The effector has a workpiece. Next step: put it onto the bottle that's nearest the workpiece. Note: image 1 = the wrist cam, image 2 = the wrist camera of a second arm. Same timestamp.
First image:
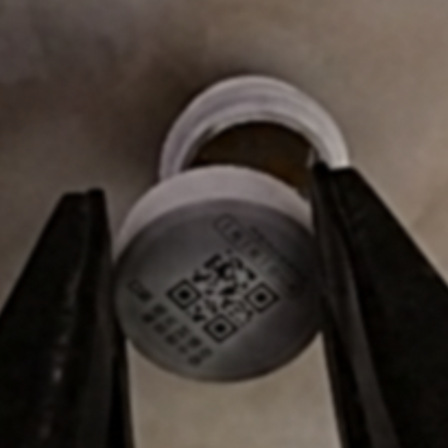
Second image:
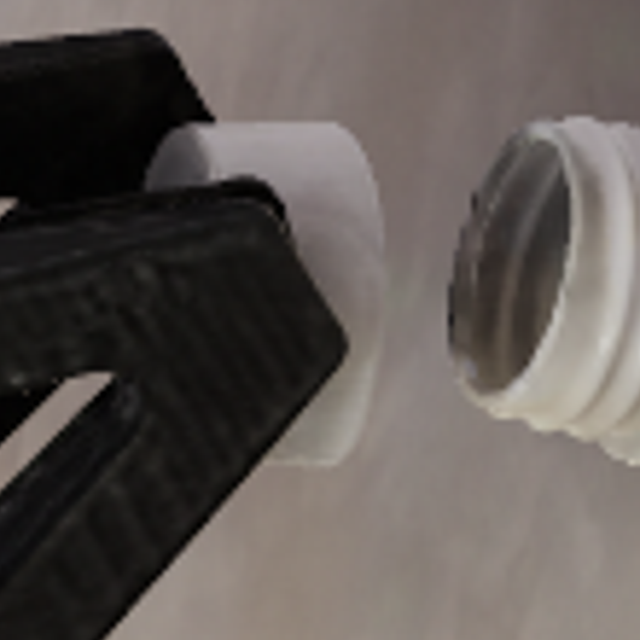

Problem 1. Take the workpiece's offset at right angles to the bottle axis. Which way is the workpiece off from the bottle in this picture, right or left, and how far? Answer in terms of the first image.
Left, 4.8 mm
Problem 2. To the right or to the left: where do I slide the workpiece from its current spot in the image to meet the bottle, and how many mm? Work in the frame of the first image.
To the right, 4.8 mm
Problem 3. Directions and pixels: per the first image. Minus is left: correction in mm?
4.8 mm
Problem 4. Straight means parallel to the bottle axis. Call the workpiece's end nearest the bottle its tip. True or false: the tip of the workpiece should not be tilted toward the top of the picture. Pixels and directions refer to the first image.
True
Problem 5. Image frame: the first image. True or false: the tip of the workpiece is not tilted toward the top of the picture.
False
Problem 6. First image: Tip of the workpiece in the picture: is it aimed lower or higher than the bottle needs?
higher
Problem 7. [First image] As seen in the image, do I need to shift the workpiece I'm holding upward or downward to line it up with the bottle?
upward
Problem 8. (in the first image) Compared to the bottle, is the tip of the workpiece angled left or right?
Left.
